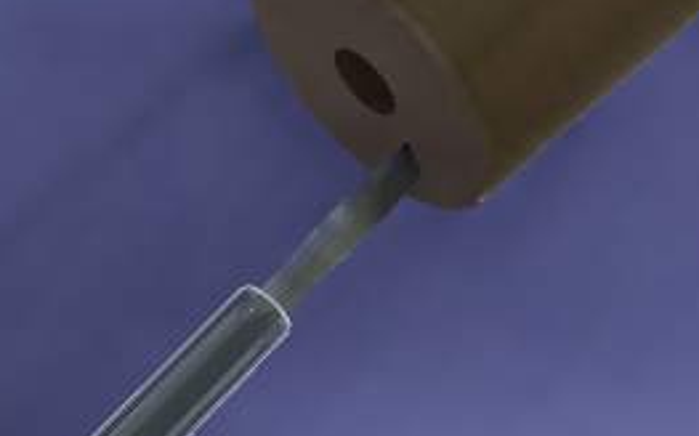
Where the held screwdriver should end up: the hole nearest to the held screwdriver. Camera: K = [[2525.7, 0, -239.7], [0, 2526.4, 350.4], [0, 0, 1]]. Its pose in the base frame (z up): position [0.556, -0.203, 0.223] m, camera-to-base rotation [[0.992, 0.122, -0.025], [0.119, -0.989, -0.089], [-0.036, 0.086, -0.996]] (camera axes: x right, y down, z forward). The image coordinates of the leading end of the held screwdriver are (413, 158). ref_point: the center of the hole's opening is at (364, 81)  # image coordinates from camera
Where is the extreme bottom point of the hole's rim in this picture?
(392, 113)
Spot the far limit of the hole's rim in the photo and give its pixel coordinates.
(352, 92)
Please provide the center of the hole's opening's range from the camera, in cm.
17.9 cm
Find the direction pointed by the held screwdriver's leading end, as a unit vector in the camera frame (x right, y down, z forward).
[0.71, -0.69, 0.16]
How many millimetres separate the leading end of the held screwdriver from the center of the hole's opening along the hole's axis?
2.7 mm
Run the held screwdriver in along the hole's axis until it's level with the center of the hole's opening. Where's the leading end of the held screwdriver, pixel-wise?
(443, 133)
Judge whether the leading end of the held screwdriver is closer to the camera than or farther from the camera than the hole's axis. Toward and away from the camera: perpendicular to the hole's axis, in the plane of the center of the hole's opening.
Closer
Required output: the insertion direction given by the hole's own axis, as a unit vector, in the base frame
[0.68, 0.70, -0.23]
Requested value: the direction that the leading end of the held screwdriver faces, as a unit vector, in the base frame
[0.61, 0.75, -0.24]
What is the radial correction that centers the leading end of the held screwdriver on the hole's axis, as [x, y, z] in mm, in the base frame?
[-4.7, 3.0, -4.9]
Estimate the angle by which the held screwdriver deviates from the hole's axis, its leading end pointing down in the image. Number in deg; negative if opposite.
-5
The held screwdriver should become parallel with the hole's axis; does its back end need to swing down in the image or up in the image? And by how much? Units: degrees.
Up, 5°
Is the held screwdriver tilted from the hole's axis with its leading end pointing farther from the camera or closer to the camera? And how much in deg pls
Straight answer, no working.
0°
